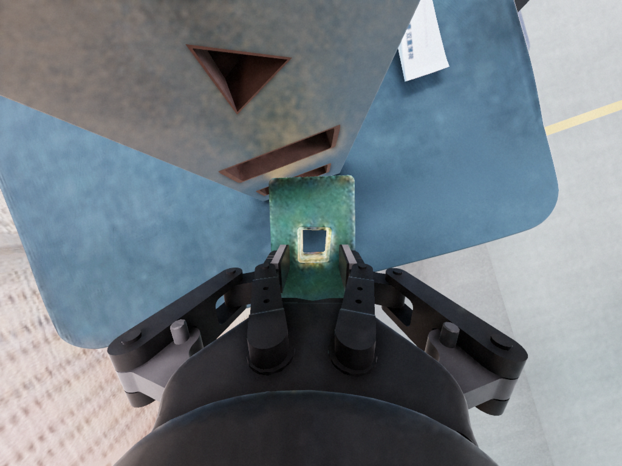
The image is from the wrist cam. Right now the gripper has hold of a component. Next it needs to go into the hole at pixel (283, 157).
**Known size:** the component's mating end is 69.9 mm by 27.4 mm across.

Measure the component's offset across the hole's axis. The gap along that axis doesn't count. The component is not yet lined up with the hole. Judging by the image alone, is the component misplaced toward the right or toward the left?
Toward the right
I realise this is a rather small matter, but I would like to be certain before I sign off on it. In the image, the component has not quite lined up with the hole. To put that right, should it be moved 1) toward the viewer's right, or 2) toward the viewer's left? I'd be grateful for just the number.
2
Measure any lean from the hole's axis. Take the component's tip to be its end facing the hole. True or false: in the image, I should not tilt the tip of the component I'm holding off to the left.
False
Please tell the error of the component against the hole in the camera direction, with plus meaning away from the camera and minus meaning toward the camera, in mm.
+33 mm
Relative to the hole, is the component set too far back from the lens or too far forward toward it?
Too far back from the lens, 33 mm.
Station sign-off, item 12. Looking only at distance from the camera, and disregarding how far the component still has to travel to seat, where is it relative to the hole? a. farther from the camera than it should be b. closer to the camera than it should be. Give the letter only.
a
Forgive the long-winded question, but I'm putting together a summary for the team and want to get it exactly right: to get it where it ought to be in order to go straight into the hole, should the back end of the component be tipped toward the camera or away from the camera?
Toward
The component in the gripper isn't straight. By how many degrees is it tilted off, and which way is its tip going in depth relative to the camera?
5°, tip toward the camera
